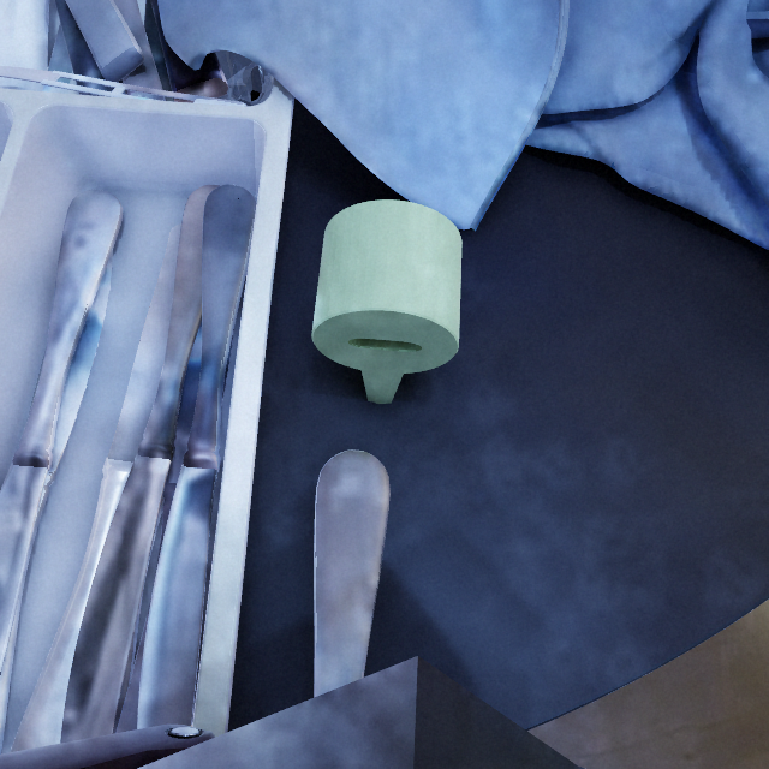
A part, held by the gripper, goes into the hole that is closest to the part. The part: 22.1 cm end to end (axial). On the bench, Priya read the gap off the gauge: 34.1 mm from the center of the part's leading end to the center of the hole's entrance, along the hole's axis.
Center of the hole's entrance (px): [385, 345]
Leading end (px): [356, 450]
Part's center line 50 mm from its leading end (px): [341, 629]
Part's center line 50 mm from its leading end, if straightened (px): [340, 630]
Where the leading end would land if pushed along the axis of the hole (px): [365, 346]
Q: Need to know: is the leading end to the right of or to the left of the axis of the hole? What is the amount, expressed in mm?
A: Left, 6.0 mm
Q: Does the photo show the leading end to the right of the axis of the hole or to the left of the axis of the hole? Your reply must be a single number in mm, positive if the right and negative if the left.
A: -6.0
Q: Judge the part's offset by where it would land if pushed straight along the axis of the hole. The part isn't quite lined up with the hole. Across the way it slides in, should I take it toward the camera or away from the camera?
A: toward
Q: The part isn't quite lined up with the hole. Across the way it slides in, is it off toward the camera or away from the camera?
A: away
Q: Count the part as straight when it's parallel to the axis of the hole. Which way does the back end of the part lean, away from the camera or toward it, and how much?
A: Toward the camera, 6 degrees.
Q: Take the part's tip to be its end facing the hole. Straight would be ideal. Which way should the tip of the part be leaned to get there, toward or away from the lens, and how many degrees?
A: Toward the lens, 6°
